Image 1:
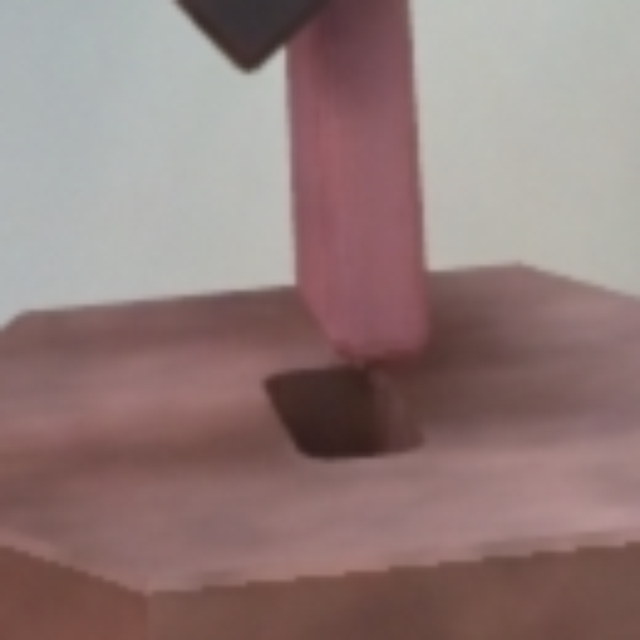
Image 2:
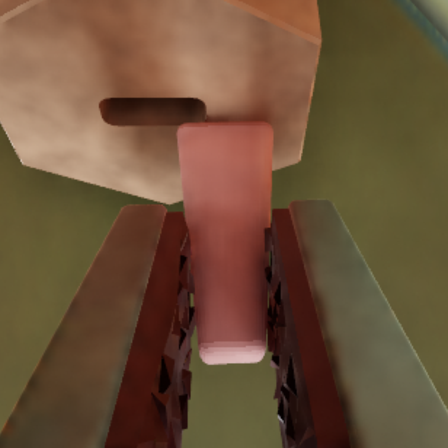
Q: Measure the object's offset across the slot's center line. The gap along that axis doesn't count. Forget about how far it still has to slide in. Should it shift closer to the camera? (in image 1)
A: Yes
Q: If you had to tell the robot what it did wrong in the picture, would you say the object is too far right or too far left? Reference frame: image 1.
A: I'd say it's too far right.
